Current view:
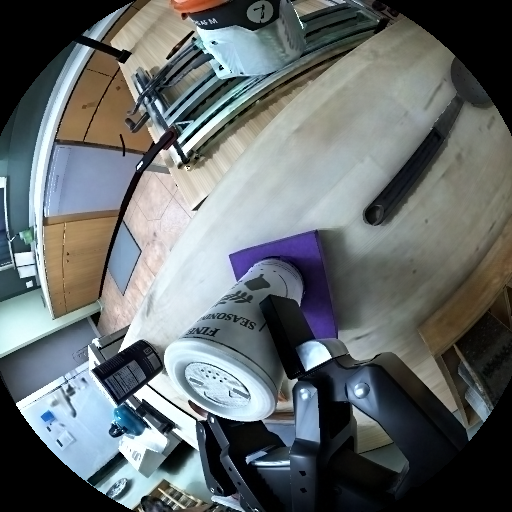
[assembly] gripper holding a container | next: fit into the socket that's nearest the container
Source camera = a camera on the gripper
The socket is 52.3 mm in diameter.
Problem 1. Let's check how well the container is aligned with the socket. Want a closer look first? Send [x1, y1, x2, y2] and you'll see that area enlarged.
[150, 210, 370, 430]
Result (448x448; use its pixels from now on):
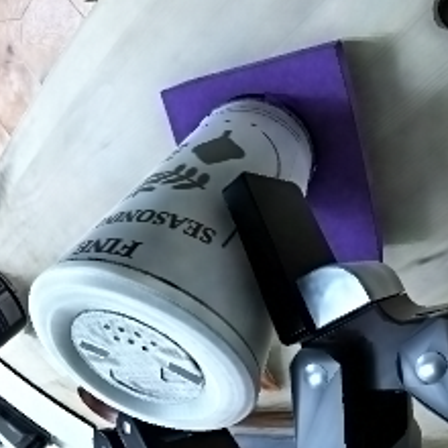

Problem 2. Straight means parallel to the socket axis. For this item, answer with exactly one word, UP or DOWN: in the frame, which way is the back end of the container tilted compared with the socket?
DOWN

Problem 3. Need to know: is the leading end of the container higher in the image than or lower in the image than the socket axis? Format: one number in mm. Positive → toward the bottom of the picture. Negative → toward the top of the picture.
-0.8

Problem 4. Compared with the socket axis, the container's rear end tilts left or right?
right

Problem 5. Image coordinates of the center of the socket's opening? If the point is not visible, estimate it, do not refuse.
x=257, y=152

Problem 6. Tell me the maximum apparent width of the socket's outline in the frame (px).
119 px

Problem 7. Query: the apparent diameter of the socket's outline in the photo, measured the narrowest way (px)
108 px

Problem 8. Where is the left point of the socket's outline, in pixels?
x=201, y=145

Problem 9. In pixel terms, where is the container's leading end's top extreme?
x=253, y=96

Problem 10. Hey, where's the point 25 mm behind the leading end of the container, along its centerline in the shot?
x=238, y=182

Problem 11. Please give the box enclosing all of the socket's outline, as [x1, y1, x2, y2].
[201, 93, 316, 206]

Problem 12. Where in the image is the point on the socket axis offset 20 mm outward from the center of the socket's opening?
x=243, y=169

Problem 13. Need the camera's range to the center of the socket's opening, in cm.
17.3 cm

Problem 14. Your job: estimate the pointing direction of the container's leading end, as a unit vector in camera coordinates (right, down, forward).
[0.29, -0.25, 0.92]

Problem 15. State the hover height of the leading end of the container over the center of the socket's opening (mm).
6.5 mm

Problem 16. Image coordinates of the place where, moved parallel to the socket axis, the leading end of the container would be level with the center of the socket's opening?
x=256, y=150

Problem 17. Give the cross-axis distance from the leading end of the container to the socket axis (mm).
0.8 mm
